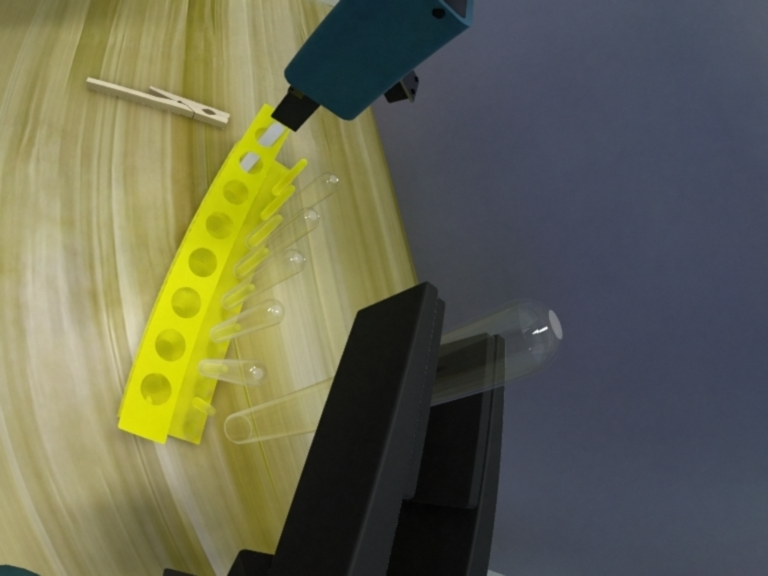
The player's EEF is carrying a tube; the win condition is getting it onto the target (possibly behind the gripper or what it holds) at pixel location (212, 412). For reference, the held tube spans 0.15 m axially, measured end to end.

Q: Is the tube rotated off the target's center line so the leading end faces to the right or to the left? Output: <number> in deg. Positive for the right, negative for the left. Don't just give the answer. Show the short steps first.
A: Leading end at (238, 428)
50 mm back along its center line: (286, 416)
If it were straight, that would be at (275, 448)
The difference has a component of 12.3 px to the right
At about 2.56 px/mm, that's 12.3 / 2.56 = 4.8 mm
Its rear end leans asin(4.8 / 50) = 6° that way, so its leading end points to the left
=> -6

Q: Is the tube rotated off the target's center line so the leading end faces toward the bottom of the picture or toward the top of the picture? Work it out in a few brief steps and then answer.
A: Leading end at (238, 428)
50 mm back along its center line: (286, 416)
If it were straight, that would be at (275, 448)
The difference has a component of 31.3 px toward the top of the picture
At about 2.69 px/mm, that's 31.3 / 2.69 = 11.6 mm
Its rear end leans asin(11.6 / 50) = 13° that way, so its leading end points toward the bottom of the picture
=> Down
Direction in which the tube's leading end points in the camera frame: [-0.67, 0.40, 0.62]
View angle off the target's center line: 13°
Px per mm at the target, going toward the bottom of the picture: 1.4
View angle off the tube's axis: 21°

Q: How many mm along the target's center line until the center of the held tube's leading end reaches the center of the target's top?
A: Hard to tell when looking along the axis: roughly 82 to 109 mm. A look from the side would help.
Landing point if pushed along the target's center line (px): (206, 409)
